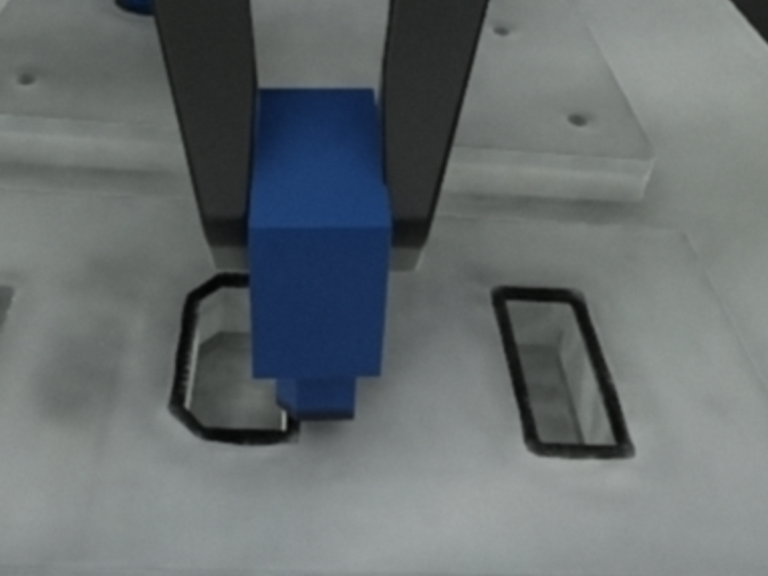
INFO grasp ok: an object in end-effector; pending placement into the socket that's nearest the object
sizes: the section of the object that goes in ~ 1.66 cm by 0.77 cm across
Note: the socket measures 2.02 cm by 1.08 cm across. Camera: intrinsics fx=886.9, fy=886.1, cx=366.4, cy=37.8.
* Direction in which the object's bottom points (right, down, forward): [-0.04, 0.87, 0.49]
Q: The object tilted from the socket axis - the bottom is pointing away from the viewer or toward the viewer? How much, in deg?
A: 1° toward
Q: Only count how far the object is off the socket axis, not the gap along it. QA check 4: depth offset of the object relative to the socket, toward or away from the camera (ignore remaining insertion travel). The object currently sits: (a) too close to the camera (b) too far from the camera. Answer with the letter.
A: a
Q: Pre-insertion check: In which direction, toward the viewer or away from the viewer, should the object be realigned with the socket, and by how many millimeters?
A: Away from the viewer, 4.2 mm
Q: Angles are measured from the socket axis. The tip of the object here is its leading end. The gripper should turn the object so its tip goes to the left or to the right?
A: So the tip goes to the left.
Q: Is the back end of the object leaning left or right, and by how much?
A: Left, 5°
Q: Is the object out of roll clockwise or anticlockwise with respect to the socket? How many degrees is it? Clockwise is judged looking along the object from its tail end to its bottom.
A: 1° anticlockwise
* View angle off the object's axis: 41°
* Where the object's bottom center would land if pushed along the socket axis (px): (309, 387)
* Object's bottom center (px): (313, 353)
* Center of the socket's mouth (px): (240, 349)
